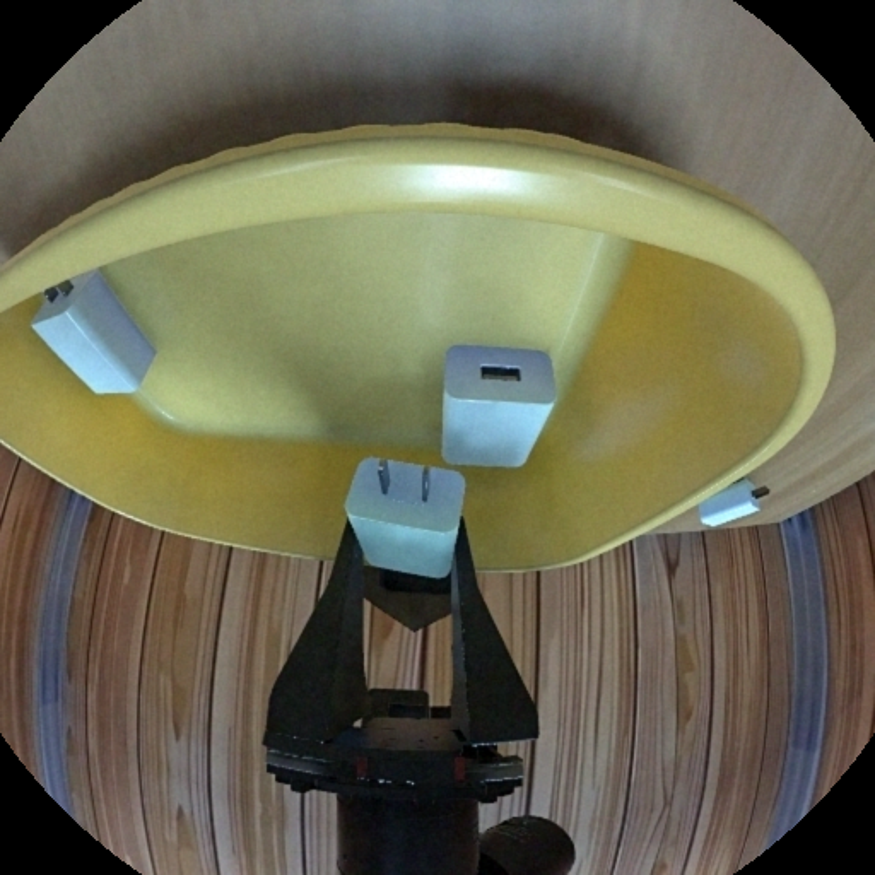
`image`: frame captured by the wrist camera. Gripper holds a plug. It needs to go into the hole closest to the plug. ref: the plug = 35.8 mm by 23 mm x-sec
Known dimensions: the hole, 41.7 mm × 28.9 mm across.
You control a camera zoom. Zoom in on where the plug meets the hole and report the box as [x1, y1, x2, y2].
[320, 450, 500, 630]
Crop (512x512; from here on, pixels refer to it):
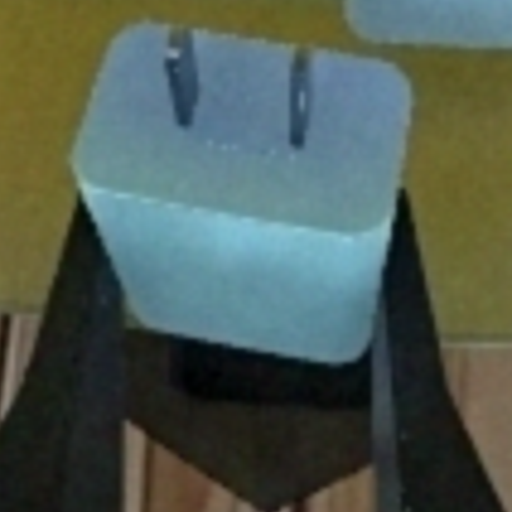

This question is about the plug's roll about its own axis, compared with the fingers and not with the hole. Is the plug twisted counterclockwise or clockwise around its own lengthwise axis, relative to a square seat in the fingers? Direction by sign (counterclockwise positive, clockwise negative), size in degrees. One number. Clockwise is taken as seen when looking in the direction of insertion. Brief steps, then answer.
Across its leading end, its midline runs from [144, 255] to [376, 298]
Square in the fingers, that would run from [140, 273] to [377, 278]
So it's rolled about 10° clockwise
So: -10

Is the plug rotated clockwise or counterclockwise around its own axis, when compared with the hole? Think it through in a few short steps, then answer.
Across its leading end, its midline runs from [144, 255] to [376, 298]
Matched to the hole, that would run from [141, 268] to [377, 284]
So it's rolled about 7° clockwise
So: clockwise

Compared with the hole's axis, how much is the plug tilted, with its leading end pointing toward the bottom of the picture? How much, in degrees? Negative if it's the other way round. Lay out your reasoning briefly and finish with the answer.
Leading end at [258, 277]
50 mm back along its center line: [242, 112]
If it were straight, that would be at [227, 189]
The difference has a component of 79.3 px toward the top of the picture
At about 8.91 px/mm, that's 79.3 / 8.91 = 8.9 mm
Its rear end leans asin(8.9 / 50) = 10° that way, so its leading end points toward the bottom of the picture
So: 10

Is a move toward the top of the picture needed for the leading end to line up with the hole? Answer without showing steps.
no
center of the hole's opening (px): [279, 331]
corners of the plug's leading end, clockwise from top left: [162, 189], [387, 229], [363, 370], [124, 323]
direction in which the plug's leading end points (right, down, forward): [-0.03, 0.62, 0.78]
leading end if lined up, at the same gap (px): [265, 292]
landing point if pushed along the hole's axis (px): [273, 320]
